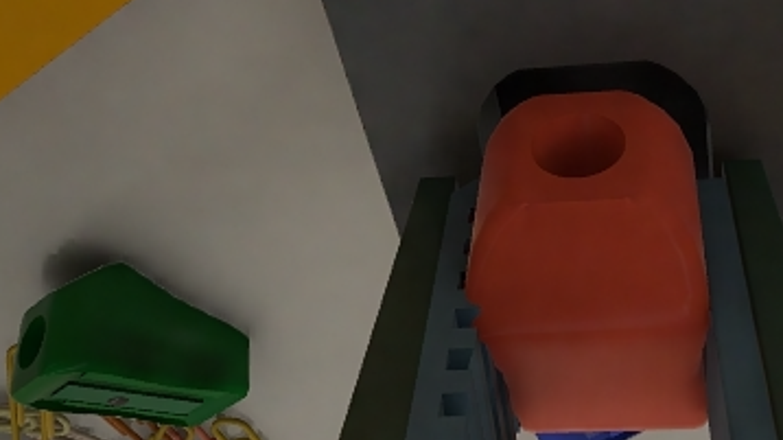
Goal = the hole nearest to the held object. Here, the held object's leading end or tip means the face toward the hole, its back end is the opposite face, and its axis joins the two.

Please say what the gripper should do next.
Swing the held object's back end 3 deg away from the viewer, pivoting on its leading end. Then push it straight in.

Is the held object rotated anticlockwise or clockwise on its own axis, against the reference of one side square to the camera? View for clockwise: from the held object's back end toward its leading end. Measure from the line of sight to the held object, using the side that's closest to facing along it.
anticlockwise

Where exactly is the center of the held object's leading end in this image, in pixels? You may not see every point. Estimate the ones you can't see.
(597, 231)

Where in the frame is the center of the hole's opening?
(604, 206)

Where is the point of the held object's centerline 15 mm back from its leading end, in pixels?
(596, 363)

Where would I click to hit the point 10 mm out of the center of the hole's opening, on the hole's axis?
(603, 290)

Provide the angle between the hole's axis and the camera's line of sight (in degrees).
48 deg

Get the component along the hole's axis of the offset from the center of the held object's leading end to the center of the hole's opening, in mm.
2.8 mm

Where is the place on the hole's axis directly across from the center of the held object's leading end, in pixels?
(604, 228)

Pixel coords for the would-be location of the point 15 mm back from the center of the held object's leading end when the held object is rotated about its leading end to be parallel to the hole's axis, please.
(596, 370)

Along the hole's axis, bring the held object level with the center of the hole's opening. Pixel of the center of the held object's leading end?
(597, 209)
